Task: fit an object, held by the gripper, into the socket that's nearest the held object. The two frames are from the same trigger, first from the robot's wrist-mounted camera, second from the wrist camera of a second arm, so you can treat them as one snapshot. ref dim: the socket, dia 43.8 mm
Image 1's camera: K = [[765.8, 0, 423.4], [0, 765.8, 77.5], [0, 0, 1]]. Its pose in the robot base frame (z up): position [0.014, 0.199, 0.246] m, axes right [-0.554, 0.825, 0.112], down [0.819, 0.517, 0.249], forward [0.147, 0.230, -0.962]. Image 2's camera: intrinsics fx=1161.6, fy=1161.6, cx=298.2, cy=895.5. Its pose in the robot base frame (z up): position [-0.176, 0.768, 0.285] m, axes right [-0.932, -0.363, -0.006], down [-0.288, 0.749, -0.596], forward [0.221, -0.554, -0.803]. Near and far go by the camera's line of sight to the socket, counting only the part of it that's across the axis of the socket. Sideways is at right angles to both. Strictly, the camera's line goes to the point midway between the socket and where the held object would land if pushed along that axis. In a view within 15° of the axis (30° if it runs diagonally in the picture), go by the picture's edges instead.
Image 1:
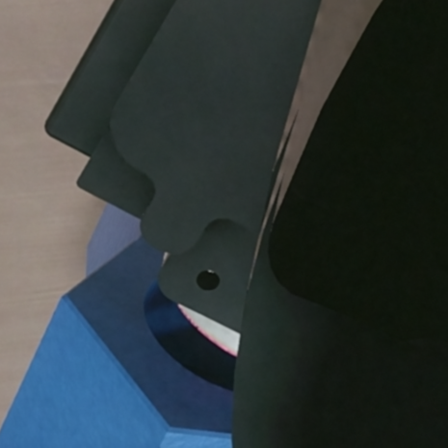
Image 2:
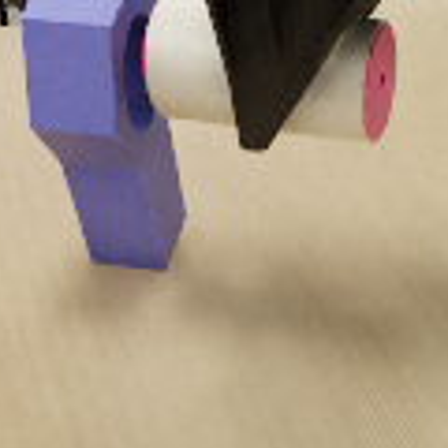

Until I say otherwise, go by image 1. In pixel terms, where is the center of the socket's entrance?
(239, 327)

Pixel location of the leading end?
(252, 301)

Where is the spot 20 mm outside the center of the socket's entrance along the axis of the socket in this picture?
(276, 253)

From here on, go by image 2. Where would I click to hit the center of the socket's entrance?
(141, 74)

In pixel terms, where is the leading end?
(164, 58)

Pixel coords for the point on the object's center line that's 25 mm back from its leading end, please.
(216, 64)

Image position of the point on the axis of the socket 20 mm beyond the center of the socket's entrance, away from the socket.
(184, 79)

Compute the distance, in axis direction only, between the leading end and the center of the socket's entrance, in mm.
11

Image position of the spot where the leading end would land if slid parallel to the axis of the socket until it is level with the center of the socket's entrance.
(140, 56)

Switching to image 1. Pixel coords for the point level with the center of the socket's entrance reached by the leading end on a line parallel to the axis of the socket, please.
(231, 343)

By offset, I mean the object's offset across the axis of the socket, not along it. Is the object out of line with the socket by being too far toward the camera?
Yes

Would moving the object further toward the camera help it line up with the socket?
No

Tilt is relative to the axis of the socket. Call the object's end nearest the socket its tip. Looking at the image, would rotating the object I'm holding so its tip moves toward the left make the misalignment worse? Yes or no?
Yes

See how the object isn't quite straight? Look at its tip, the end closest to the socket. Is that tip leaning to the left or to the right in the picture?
Left
